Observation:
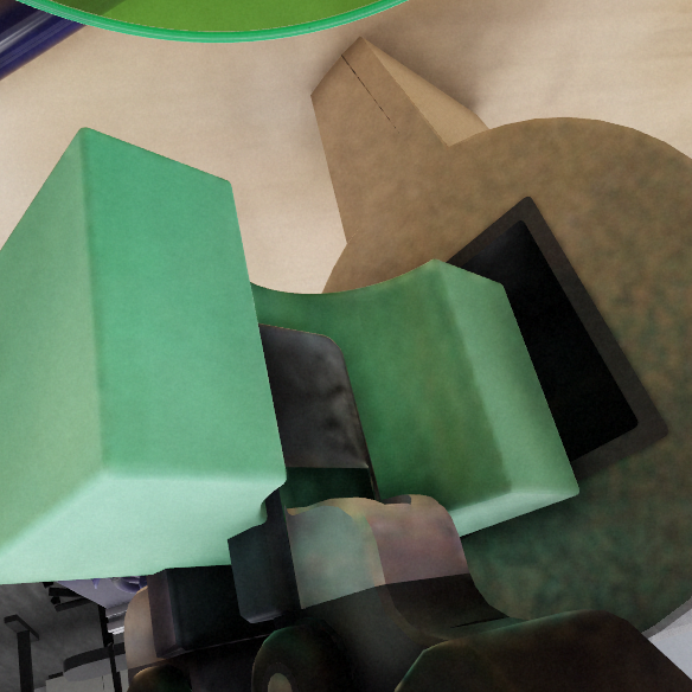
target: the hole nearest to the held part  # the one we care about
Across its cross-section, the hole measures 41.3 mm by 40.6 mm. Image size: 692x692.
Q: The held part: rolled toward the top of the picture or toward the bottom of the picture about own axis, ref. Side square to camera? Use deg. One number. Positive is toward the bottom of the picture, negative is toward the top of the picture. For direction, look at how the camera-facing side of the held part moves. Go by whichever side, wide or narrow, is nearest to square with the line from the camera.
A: -28
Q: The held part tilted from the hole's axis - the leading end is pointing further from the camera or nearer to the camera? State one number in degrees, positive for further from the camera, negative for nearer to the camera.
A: -1
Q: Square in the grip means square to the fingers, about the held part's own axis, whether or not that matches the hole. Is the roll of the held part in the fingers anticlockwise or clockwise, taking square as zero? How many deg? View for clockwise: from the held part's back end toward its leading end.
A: 0 deg
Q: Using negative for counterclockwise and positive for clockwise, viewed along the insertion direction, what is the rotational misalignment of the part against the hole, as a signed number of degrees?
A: +6°
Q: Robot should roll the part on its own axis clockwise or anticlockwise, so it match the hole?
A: anticlockwise
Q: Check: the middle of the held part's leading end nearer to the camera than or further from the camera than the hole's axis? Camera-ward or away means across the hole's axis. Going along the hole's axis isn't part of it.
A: further
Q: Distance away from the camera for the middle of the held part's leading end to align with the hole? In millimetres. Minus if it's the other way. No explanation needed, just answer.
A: -2
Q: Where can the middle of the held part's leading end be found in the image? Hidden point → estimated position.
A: (449, 425)
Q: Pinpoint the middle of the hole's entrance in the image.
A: (475, 379)
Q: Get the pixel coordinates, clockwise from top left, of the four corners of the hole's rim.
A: (361, 347), (521, 217), (640, 425), (430, 536)
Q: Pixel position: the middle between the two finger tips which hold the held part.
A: (234, 368)
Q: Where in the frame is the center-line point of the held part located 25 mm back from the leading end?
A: (348, 411)
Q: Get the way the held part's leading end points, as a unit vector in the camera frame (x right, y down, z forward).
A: [0.74, 0.15, 0.65]
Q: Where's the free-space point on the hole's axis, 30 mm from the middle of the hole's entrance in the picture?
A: (358, 352)
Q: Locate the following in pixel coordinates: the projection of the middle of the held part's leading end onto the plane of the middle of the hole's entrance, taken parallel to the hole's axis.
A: (456, 426)
